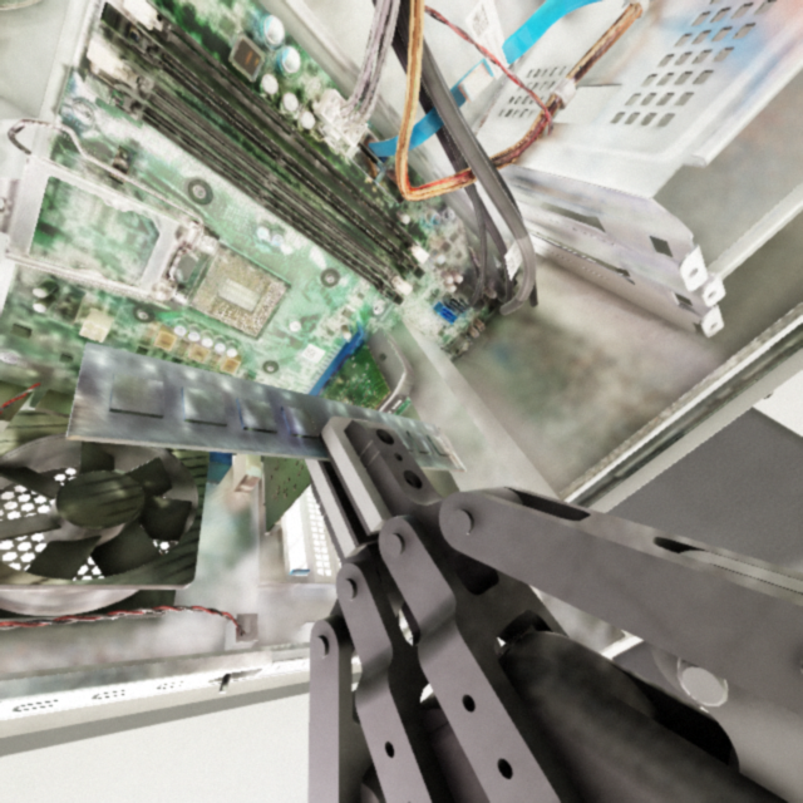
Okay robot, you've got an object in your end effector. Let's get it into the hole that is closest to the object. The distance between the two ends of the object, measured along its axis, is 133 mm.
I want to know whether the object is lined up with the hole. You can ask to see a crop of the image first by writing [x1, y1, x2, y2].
[190, 290, 510, 610]
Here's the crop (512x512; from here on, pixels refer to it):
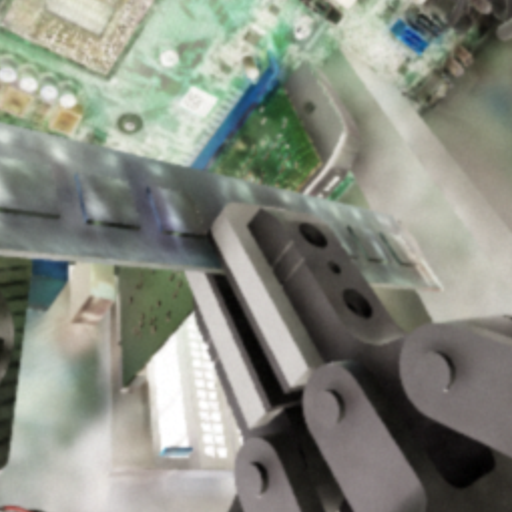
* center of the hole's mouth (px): [414, 252]
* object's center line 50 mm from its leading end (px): [293, 231]
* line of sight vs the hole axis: 42°
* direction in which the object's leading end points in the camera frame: [0.68, 0.19, 0.71]
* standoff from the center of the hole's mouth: 5.0 mm
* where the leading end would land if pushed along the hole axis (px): [425, 255]
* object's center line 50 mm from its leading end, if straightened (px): [288, 198]
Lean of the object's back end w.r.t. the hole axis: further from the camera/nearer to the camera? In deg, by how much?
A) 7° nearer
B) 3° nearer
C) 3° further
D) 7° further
A
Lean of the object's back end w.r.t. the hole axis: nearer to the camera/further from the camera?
nearer
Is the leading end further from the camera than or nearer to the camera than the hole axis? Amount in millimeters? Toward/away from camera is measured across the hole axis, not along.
nearer, 4.7 mm
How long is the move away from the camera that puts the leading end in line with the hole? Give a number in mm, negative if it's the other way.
4.7
